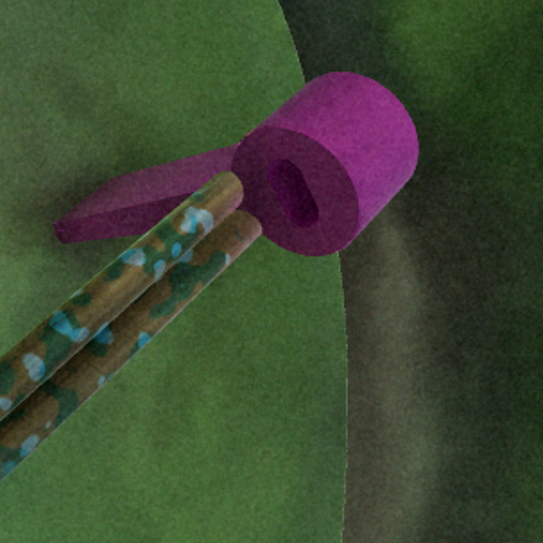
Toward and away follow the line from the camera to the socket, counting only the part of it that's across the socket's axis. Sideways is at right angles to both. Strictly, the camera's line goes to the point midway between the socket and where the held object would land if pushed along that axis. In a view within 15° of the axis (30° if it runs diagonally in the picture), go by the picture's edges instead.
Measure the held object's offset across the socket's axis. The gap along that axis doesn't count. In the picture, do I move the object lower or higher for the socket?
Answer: Move it lower in the picture.
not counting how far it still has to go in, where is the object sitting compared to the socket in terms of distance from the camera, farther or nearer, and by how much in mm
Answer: nearer, 3.6 mm
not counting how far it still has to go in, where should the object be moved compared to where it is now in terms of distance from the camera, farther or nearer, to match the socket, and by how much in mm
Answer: farther, 3.6 mm
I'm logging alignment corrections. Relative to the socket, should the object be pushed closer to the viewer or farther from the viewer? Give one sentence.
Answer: It should be pushed farther from the viewer.
